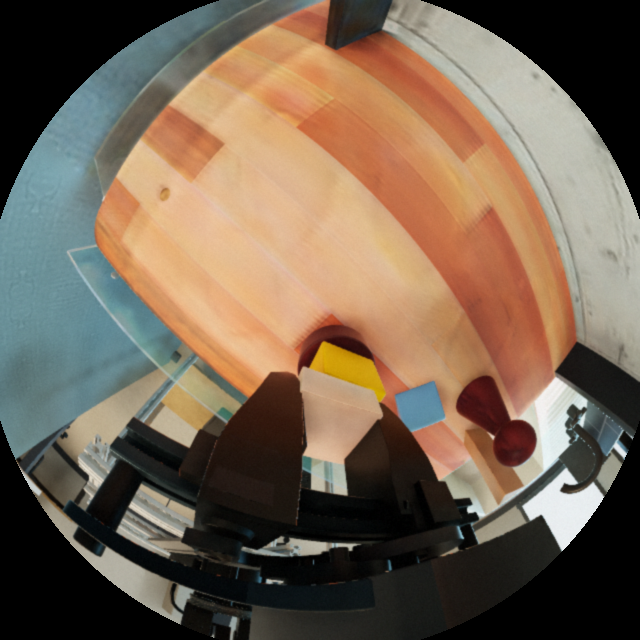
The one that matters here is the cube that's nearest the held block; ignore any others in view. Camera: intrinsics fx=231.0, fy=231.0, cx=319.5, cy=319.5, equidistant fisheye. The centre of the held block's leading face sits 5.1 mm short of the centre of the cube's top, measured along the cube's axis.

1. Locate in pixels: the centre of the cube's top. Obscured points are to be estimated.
[341, 409]
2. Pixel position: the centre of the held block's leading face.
[324, 407]
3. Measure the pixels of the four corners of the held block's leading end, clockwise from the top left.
[303, 365], [374, 390], [340, 439], [276, 420]
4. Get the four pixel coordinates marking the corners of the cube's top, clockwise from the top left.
[324, 370], [388, 393], [354, 438], [296, 421]
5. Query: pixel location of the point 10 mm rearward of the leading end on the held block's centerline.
[325, 425]
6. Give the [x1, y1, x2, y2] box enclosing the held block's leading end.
[276, 365, 374, 439]
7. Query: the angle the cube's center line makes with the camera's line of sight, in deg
42°
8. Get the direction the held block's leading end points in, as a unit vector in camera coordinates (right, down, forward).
[-0.02, -0.31, 0.95]
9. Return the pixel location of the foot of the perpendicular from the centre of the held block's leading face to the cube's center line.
[342, 417]
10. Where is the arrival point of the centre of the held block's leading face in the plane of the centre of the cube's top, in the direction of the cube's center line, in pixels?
[323, 399]
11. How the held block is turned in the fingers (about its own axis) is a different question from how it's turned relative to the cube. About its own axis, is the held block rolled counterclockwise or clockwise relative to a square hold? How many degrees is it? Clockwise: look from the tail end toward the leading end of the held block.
Counterclockwise, 1°
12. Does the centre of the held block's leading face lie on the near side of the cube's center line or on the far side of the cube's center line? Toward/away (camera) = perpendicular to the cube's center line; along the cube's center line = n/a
Near side
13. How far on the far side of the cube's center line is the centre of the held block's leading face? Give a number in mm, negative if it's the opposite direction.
-6.1
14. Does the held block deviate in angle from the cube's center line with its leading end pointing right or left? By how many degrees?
Left, 1°
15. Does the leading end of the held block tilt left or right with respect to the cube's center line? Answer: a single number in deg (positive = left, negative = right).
1
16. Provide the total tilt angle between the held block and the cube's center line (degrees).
1°
